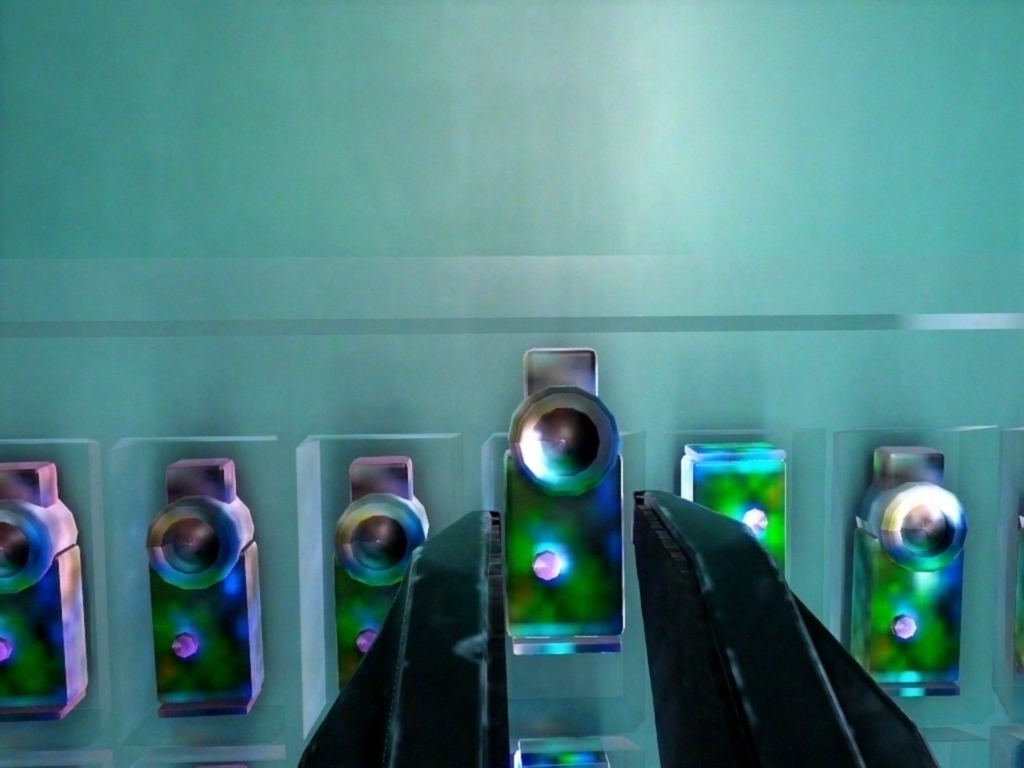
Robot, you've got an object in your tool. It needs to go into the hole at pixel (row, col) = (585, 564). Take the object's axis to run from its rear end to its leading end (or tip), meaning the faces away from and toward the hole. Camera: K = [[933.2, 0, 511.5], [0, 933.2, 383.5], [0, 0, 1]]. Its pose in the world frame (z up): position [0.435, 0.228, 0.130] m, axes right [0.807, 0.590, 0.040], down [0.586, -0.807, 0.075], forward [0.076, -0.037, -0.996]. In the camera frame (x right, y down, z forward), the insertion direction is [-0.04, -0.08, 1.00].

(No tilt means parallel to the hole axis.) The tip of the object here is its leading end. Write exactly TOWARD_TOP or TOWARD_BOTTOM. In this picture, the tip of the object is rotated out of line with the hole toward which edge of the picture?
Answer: TOWARD_BOTTOM
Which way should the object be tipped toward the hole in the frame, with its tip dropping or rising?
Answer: rising
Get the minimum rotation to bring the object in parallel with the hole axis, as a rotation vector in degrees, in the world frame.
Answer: [1, 3, 0]
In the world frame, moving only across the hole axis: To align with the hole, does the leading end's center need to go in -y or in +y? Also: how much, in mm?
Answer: 11.2 mm -y
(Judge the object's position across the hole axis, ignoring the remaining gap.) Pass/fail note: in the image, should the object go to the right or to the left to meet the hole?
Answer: To the right
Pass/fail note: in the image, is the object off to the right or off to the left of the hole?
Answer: Off to the left
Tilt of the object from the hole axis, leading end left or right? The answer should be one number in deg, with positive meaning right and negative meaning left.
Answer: 1
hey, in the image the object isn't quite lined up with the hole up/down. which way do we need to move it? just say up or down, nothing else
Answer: down
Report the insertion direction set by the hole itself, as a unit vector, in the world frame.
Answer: [0.00, 0.00, -1.00]
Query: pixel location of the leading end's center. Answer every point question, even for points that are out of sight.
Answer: (560, 490)
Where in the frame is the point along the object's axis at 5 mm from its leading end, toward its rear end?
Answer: (563, 497)
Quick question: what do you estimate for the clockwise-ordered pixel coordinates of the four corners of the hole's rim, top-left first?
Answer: (481, 432), (646, 430), (645, 732), (484, 737)
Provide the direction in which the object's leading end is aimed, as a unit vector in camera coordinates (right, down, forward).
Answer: [-0.02, -0.03, 1.00]
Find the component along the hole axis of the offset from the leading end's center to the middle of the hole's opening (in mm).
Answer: 13.8
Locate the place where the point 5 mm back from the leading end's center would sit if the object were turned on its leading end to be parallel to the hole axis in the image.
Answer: (564, 499)
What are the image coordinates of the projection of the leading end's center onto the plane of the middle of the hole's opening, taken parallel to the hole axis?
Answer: (550, 470)
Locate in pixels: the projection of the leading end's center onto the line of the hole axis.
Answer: (575, 619)
